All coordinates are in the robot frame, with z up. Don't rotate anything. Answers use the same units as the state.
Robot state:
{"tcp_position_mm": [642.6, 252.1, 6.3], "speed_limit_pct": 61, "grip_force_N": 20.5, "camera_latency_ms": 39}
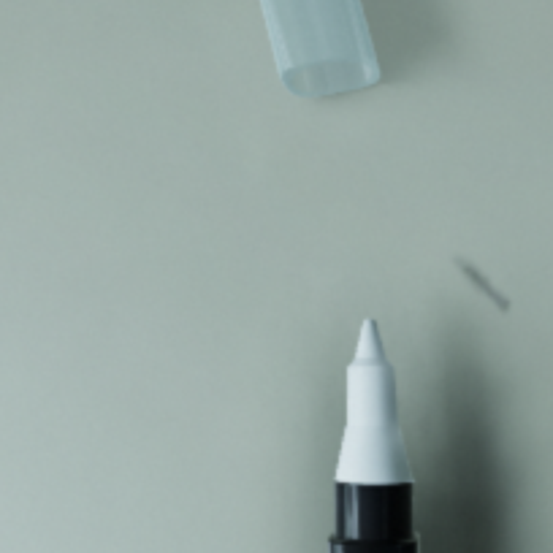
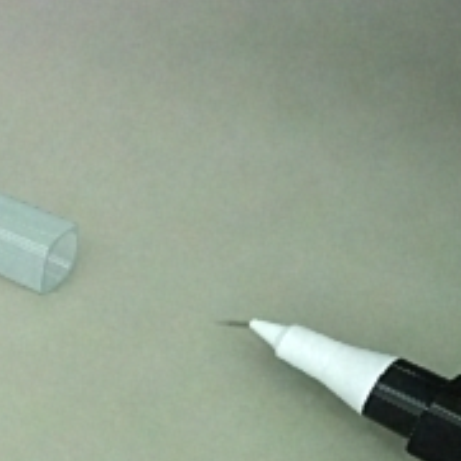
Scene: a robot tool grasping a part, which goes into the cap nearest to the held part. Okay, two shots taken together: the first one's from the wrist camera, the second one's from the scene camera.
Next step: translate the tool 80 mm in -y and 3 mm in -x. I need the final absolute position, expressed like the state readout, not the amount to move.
[639.6, 172.1, 6.3]
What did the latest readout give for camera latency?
39 ms
